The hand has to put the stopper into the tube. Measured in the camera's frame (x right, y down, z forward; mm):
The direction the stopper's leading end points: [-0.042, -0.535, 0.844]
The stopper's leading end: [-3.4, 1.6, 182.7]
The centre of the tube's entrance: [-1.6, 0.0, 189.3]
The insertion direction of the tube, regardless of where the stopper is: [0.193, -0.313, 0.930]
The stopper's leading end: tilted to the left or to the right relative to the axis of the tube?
left
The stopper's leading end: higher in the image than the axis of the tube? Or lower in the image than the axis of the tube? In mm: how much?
0.6 mm higher
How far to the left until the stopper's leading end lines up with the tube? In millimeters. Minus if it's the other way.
-0.5
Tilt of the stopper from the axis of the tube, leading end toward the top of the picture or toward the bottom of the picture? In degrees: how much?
14° up
